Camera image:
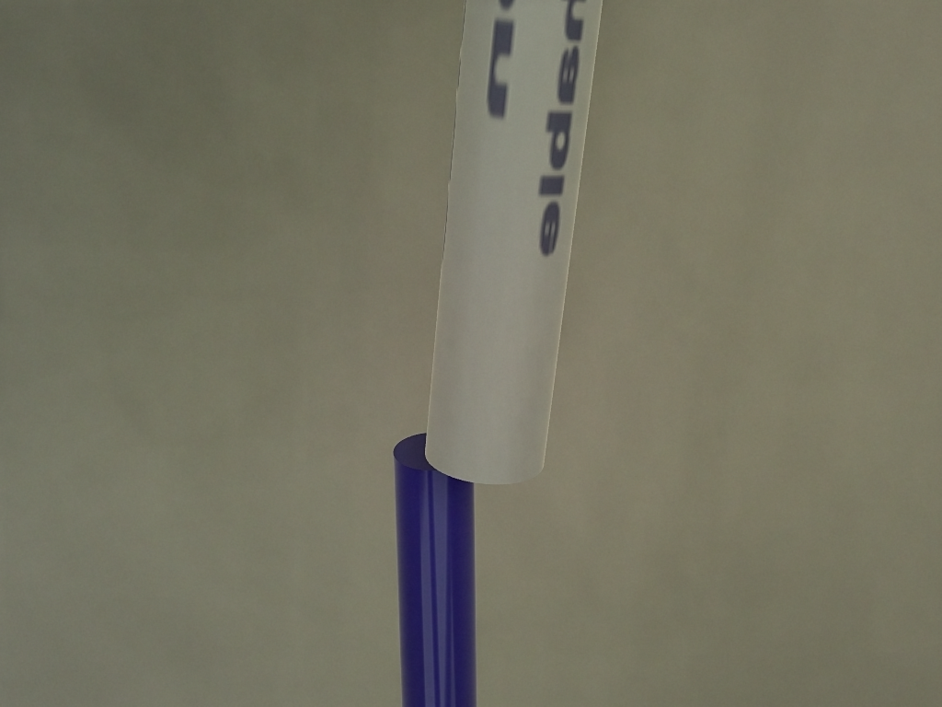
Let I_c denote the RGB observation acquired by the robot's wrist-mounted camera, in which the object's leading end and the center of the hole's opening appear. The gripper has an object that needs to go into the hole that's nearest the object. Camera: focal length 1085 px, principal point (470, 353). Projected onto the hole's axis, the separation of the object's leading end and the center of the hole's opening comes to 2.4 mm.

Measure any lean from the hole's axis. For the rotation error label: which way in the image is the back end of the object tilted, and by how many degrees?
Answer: Right, 5.6°

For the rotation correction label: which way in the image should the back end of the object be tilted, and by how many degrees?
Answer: Left, 5.6°

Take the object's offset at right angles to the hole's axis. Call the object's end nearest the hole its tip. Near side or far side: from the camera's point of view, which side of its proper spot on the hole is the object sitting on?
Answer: Far side

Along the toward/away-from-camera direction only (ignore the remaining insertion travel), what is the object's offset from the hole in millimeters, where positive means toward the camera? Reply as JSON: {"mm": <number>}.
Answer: {"mm": -6}

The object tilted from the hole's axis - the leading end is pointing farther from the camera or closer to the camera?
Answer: closer

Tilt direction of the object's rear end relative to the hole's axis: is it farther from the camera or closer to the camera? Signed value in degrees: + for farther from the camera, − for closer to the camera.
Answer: +4.2

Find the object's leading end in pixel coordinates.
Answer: (433, 450)

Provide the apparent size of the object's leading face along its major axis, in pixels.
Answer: 81

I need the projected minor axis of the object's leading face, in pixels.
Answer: 38

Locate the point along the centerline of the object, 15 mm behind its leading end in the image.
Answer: (437, 617)

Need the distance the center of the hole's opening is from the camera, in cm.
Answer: 7.5 cm

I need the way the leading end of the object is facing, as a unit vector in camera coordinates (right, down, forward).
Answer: [-0.01, -0.92, -0.39]

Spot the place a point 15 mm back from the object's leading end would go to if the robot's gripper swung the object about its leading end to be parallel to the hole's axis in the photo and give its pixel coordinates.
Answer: (418, 624)

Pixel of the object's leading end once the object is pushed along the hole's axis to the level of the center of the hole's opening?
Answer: (436, 421)

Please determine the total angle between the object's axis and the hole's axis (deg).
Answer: 7.0
